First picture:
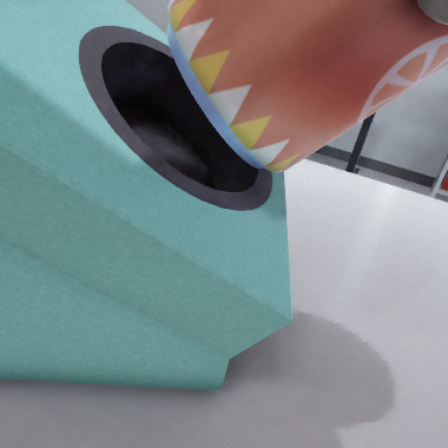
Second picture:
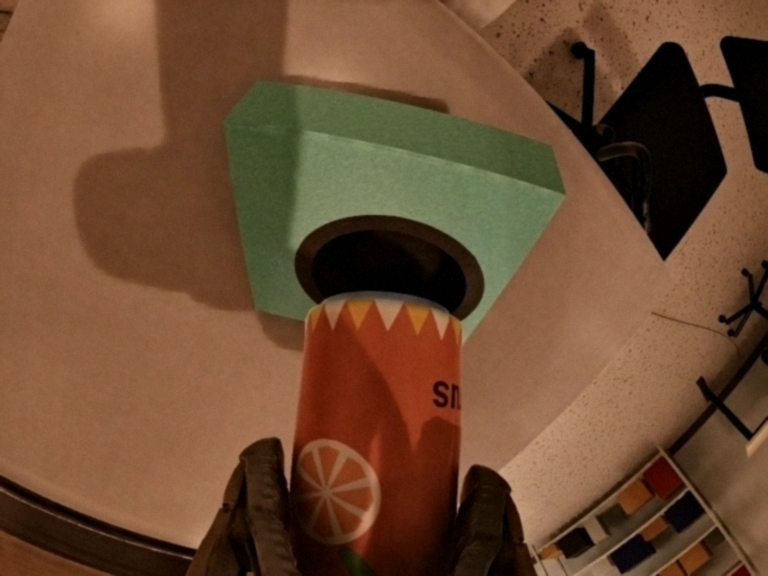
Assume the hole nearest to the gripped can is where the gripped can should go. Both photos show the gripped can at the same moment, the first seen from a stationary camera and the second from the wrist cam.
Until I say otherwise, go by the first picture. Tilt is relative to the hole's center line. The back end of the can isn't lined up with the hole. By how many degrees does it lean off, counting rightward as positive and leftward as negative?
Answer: +12°

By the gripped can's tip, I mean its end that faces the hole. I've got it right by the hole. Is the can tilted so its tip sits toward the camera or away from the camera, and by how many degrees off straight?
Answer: Tip toward the camera, 10°

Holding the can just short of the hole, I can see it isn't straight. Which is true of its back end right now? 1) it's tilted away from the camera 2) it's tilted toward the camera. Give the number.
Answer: 1

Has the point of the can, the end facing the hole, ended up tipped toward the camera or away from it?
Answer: Toward the camera

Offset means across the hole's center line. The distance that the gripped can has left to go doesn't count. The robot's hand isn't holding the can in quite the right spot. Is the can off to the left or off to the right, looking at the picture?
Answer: It's off to the right.

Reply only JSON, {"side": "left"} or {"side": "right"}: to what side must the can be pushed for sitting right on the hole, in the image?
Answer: {"side": "left"}

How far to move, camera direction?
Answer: 2.1 mm toward the camera.

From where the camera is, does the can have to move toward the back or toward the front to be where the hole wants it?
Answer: front
